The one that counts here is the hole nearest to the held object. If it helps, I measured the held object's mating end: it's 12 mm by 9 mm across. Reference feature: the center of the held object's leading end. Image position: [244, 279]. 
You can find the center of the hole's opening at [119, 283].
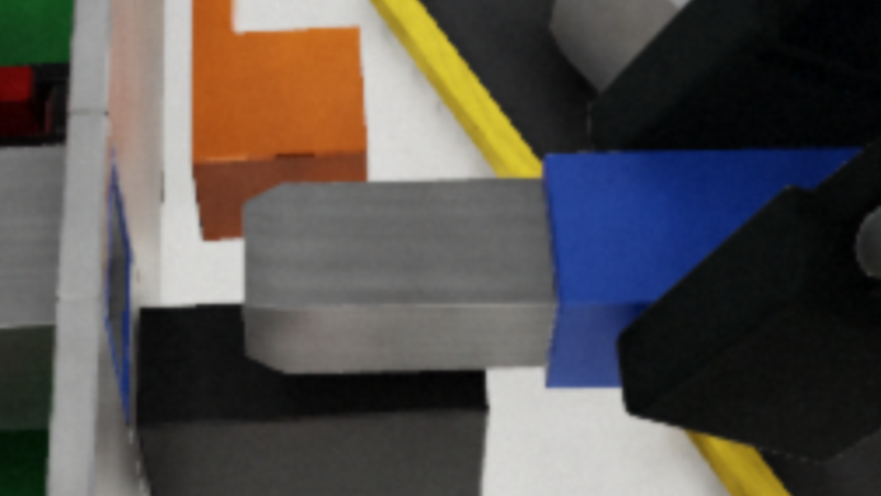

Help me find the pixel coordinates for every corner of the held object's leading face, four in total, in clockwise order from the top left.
[242, 191], [247, 252], [247, 367], [242, 310]
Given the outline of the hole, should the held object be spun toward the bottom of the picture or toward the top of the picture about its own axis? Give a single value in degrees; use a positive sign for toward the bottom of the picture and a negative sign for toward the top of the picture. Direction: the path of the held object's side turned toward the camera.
-2
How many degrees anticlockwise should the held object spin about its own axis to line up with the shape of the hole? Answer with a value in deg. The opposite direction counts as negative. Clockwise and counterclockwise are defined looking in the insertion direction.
-2
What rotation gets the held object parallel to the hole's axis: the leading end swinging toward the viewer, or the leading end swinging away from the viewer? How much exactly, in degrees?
1° away
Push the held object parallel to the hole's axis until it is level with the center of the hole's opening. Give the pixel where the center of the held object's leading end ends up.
[122, 285]
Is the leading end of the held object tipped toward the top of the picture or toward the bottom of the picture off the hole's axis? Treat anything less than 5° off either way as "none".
none
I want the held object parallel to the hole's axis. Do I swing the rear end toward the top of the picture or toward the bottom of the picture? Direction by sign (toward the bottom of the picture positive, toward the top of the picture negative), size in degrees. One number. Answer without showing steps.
-1
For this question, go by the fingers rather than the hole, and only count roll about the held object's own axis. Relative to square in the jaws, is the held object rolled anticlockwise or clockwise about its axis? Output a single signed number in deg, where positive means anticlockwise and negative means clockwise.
-1
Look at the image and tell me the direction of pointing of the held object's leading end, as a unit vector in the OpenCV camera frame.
[-1.00, 0.02, 0.03]
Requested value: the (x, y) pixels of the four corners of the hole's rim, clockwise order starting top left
[114, 173], [130, 255], [125, 391], [108, 313]
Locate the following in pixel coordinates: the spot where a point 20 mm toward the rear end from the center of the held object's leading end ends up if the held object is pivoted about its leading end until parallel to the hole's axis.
[505, 267]
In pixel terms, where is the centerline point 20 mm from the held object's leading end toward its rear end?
[505, 273]
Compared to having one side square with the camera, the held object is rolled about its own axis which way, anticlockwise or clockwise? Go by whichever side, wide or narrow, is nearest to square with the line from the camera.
clockwise
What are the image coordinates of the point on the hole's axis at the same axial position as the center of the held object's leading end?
[243, 277]
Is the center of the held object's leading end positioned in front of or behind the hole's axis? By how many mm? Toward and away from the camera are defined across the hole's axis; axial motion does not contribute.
Unclear from this view: somewhere between 2.0 mm in front and 8.0 mm behind. I'd look again from closer, or from another side.
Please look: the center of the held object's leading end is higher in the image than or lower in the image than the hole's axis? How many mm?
0.2 mm lower
